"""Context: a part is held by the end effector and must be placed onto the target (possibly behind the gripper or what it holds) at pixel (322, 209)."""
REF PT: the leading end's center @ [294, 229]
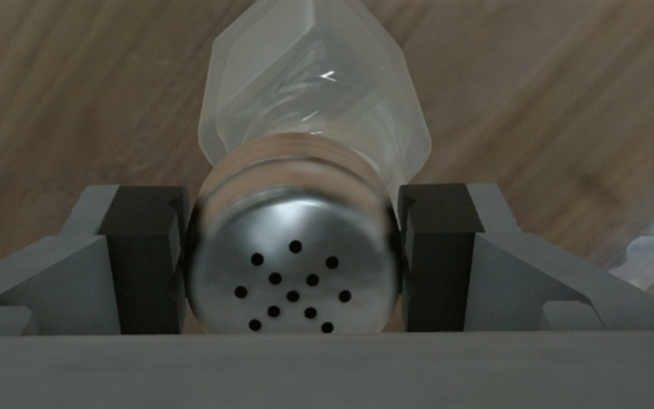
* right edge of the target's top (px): [410, 205]
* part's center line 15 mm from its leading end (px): [293, 271]
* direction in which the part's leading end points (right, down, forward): [-0.03, -0.37, 0.93]
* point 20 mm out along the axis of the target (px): [327, 274]

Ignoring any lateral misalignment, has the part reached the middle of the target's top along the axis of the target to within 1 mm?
no
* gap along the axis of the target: 8 mm
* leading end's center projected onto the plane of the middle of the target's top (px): [293, 207]
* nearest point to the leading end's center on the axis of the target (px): [324, 232]

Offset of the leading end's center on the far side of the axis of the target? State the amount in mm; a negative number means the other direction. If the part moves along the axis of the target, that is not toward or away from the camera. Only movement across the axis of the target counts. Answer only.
-1

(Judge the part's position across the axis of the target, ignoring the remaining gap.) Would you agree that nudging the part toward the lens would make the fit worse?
Yes

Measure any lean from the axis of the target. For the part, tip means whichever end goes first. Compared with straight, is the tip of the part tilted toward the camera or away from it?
The tip is tilted 7° away from the camera.

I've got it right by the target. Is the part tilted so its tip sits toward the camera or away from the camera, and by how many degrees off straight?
Tip away from the camera, 7°
